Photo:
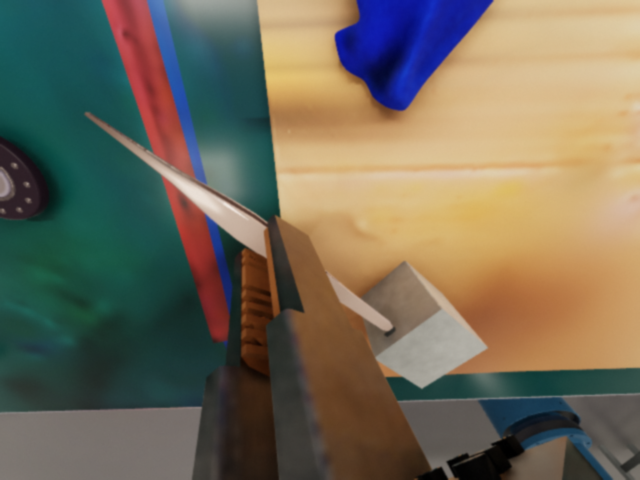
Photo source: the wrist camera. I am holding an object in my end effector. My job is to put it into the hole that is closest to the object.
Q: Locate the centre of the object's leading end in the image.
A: (389, 328)

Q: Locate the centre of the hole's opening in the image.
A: (389, 332)

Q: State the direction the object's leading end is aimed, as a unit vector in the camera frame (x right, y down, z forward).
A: [0.73, 0.58, 0.36]

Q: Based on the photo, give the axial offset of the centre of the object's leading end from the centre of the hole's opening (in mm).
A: 1.4

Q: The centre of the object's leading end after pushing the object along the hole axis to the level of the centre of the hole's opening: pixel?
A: (391, 329)

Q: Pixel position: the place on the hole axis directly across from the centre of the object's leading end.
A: (387, 331)

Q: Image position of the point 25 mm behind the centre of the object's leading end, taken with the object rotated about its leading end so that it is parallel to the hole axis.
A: (353, 302)

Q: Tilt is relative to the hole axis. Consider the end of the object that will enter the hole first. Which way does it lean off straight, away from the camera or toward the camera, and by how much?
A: Away from the camera, 3°

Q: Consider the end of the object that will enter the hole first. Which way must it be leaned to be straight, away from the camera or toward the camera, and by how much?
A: Toward the camera, 3°
